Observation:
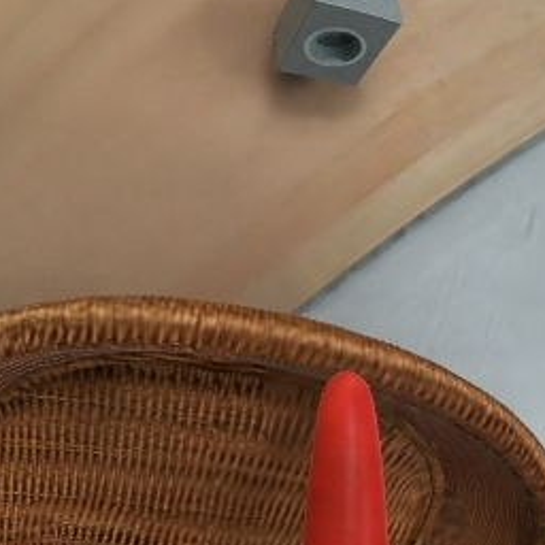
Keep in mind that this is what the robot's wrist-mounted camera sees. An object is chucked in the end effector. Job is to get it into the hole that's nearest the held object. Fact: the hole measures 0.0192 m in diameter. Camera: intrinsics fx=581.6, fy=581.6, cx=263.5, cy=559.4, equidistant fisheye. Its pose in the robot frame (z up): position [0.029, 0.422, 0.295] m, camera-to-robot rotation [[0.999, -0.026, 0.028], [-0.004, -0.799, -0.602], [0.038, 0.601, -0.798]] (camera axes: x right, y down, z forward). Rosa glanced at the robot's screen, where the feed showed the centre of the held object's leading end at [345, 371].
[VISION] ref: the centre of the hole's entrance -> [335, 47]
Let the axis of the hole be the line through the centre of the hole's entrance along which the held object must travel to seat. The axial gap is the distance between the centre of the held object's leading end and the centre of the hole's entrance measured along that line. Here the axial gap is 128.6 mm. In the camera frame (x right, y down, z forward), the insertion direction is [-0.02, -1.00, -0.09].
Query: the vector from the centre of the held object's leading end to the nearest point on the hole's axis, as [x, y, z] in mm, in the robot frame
[3.4, 3.4, 5.5]

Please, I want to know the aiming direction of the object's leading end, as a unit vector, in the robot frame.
[-0.02, 0.92, -0.38]

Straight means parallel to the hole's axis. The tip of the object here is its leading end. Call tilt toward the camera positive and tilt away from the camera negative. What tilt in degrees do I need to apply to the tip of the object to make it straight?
-9°

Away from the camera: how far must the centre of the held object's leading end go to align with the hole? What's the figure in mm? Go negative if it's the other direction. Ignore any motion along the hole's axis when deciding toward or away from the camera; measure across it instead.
-5.6

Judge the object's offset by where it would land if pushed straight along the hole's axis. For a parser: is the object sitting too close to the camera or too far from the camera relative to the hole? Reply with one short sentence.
It is too far from the camera.

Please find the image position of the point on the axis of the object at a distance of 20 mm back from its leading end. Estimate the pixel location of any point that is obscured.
[347, 436]

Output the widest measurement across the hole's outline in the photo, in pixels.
53

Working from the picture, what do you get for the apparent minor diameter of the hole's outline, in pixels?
32

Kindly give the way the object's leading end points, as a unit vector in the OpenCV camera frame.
[-0.04, -0.97, -0.25]

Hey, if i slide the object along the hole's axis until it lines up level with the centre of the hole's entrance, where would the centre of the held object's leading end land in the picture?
[323, 57]
